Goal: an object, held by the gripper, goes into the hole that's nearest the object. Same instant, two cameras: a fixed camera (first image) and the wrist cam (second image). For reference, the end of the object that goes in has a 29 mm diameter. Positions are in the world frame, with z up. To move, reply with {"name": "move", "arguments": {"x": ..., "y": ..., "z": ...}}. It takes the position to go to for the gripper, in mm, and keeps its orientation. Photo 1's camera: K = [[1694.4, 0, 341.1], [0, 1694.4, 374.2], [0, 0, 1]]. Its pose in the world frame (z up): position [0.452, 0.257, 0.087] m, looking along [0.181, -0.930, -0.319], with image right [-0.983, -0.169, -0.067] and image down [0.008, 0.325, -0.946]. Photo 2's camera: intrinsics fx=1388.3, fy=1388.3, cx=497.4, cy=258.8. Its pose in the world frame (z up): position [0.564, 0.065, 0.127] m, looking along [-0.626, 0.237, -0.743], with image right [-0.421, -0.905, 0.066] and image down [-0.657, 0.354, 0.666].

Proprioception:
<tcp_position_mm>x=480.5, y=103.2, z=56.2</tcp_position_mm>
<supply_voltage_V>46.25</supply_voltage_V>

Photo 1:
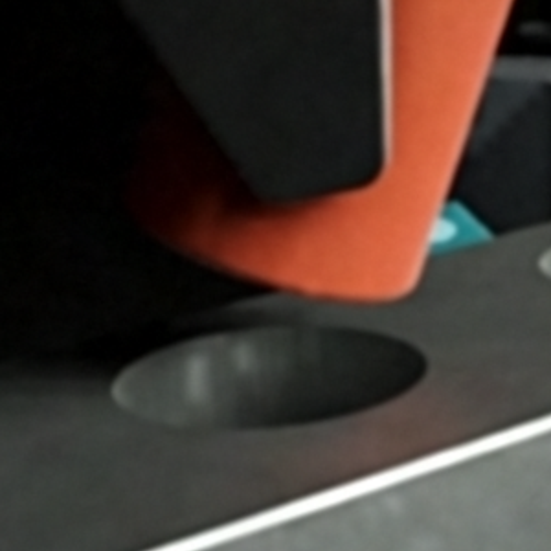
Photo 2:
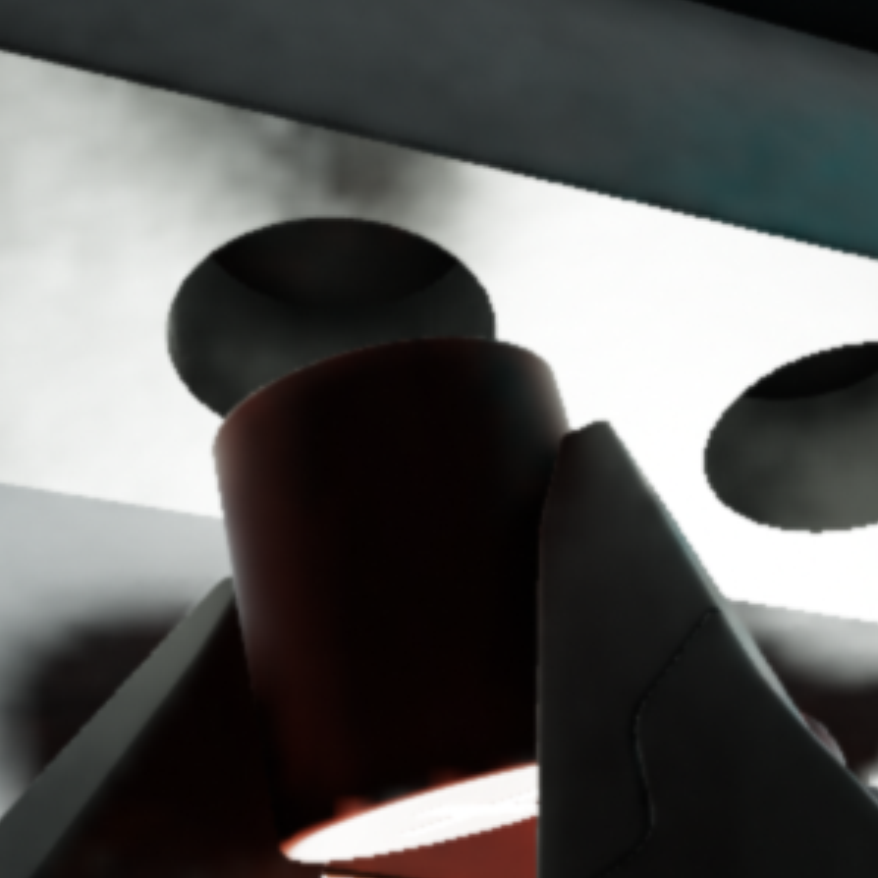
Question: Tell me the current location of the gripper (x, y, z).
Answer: x=480.5, y=103.2, z=56.2
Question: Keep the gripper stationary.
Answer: {"name": "move", "arguments": {"x": 480.5, "y": 103.2, "z": 56.2}}
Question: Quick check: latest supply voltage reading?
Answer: 46.25 V
